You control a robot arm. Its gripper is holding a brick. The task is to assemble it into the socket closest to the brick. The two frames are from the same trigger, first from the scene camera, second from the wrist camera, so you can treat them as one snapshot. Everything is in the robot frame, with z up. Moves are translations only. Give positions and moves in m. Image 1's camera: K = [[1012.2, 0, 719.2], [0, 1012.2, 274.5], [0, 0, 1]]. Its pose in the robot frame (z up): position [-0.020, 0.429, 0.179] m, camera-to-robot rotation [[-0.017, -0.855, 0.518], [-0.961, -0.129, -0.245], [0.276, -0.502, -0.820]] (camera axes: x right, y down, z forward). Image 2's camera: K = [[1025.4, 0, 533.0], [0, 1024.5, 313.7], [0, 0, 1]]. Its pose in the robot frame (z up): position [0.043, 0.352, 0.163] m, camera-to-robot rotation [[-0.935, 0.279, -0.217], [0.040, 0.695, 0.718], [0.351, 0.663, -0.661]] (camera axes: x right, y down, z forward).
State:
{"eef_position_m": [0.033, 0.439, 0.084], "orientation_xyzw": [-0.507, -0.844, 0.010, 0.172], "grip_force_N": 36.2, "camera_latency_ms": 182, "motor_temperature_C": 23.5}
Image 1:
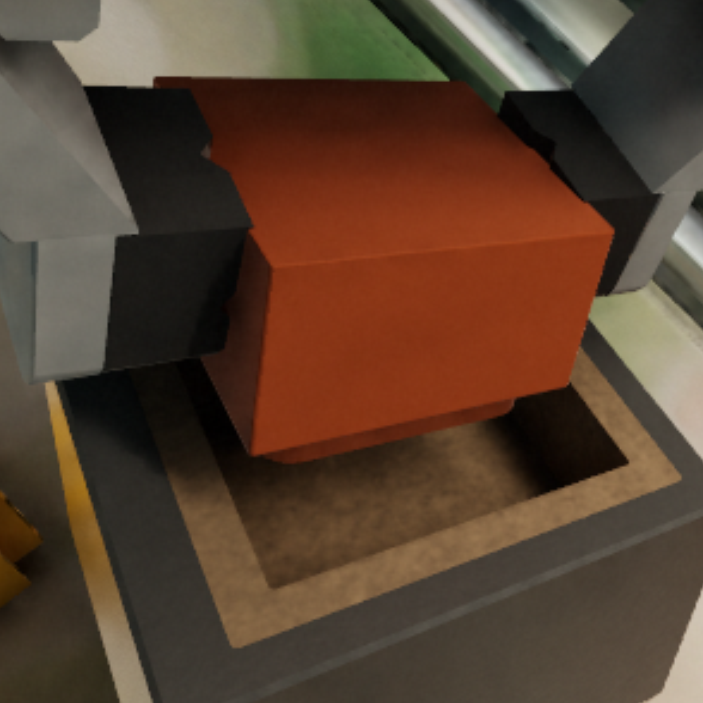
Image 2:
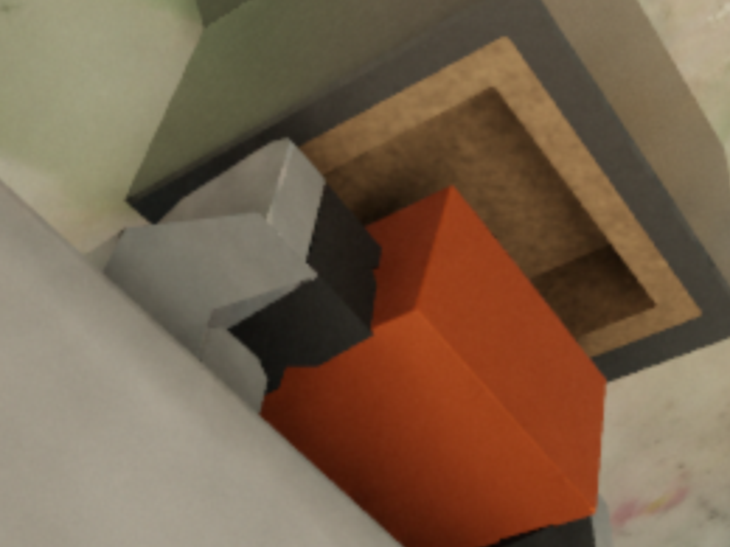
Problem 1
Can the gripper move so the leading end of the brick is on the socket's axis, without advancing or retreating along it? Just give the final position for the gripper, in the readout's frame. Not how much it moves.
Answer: [0.031, 0.434, 0.085]
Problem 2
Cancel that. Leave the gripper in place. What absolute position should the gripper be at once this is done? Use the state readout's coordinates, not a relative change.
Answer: [0.033, 0.439, 0.084]
